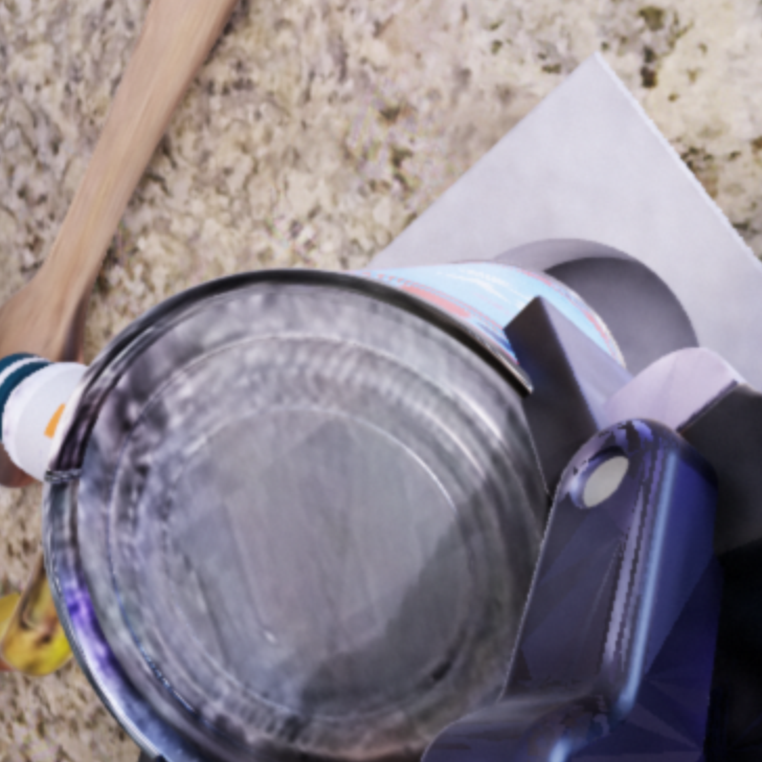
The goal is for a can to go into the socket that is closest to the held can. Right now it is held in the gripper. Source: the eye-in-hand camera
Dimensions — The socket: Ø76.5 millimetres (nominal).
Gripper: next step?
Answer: Swing the can's back end 9° toward the top of the picture and 12° further from the camera, pivoting on its leading end. Move the can 5 mm toward the top of the picture and 14 mm nearer to the camera. Then slide it straight in.
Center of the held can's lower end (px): (479, 411)
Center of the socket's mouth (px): (550, 387)
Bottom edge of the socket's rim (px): (554, 533)
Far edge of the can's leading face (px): (340, 421)
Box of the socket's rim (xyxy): [421, 238, 703, 533]
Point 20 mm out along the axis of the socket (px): (522, 388)
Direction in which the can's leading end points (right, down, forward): [0.26, -0.23, 0.94]
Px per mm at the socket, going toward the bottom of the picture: 3.9
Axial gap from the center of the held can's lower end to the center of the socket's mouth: 15 mm
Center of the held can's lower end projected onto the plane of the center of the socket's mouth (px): (502, 410)
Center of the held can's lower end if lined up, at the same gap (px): (528, 388)
